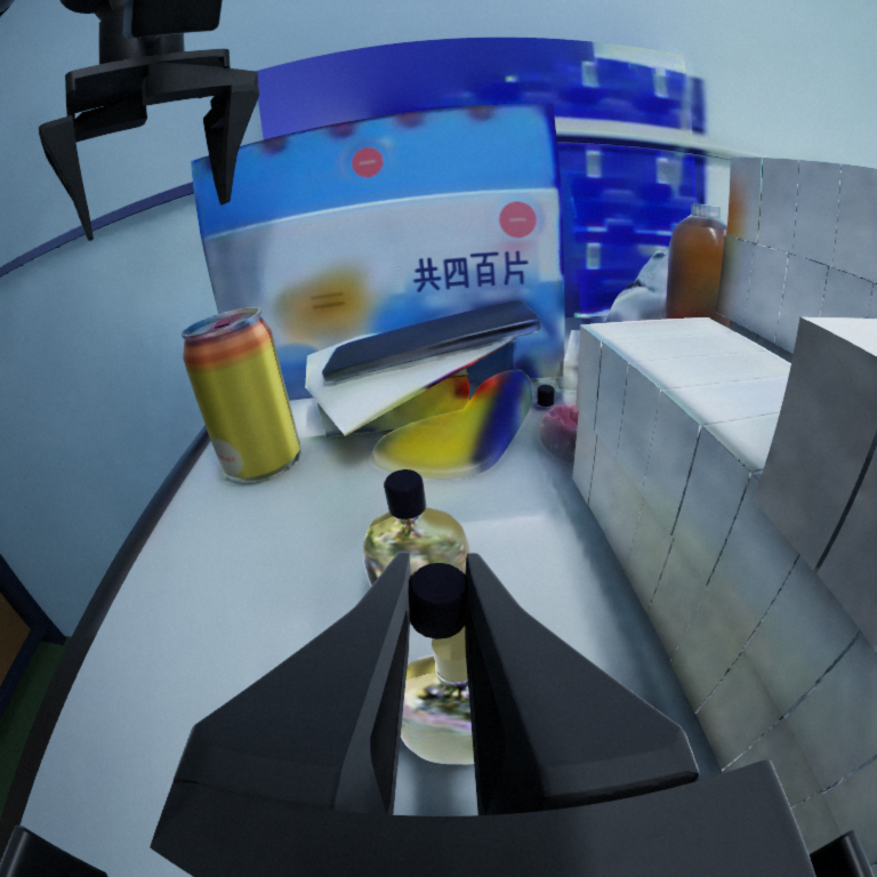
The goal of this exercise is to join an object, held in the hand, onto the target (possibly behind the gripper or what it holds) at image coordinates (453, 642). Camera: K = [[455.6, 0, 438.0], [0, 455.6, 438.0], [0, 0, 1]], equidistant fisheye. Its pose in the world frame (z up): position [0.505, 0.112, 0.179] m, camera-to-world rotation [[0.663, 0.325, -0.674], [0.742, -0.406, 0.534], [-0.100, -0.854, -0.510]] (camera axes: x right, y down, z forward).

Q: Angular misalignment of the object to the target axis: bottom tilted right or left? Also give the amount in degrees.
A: Left, 6°
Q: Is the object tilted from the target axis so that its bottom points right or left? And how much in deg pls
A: Left, 6°
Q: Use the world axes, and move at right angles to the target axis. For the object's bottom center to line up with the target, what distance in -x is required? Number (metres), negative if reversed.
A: -0.007
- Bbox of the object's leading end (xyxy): [409, 594, 467, 640]
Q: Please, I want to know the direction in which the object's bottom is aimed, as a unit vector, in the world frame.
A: [-0.07, -0.09, -0.99]
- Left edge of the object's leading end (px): (409, 619)
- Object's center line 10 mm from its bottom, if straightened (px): (434, 593)
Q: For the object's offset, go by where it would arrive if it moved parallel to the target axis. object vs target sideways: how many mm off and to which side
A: 3 mm, left
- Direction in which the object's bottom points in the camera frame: [-0.01, 0.86, 0.51]
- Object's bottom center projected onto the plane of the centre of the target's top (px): (439, 625)
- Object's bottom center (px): (438, 616)
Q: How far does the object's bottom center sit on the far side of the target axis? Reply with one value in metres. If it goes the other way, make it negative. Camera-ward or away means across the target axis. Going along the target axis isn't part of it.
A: 0.006
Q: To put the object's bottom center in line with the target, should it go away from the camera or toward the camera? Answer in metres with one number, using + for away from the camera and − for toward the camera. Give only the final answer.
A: -0.006
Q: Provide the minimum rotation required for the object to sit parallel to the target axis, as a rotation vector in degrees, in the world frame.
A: [5, -4, 0]
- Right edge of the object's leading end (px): (467, 614)
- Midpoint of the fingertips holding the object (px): (438, 570)
